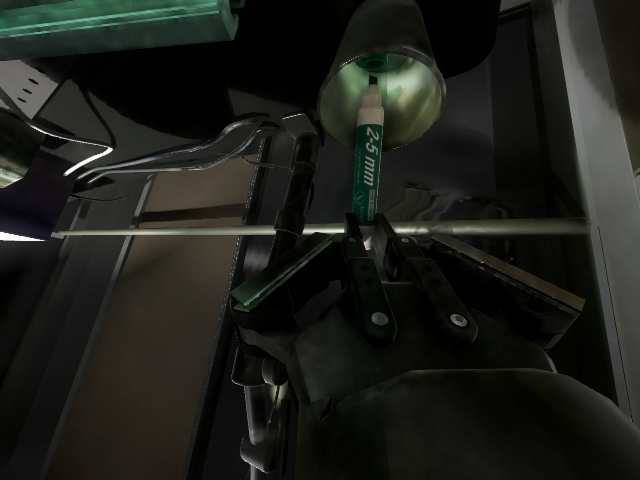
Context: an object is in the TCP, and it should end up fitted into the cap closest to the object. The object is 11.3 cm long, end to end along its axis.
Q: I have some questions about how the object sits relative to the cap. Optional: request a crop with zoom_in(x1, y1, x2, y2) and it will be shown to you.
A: zoom_in(330, 60, 430, 160)
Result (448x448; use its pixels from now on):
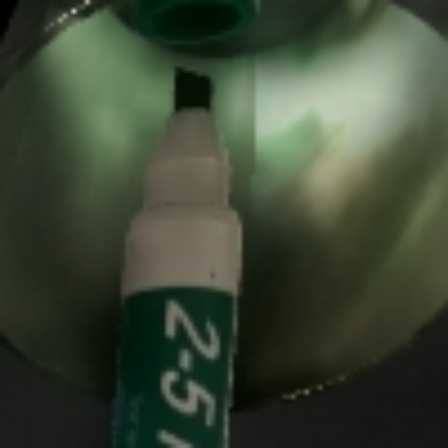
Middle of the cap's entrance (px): (194,21)
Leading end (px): (190,68)
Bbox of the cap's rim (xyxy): [148, 2, 241, 39]
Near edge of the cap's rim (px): (195,2)
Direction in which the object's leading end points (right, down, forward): [0.03, -0.98, -0.21]
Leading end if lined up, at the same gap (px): (192,52)
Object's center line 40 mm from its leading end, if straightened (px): (174,372)

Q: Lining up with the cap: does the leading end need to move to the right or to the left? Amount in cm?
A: Right, 0.02 cm

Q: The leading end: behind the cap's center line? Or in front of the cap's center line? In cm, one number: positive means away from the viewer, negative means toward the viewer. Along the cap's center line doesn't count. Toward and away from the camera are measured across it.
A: 0.60

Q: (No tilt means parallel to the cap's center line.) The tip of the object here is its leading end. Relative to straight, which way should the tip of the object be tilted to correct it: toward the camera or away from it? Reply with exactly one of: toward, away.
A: toward

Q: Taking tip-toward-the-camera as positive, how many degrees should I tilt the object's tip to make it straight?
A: 6 degrees
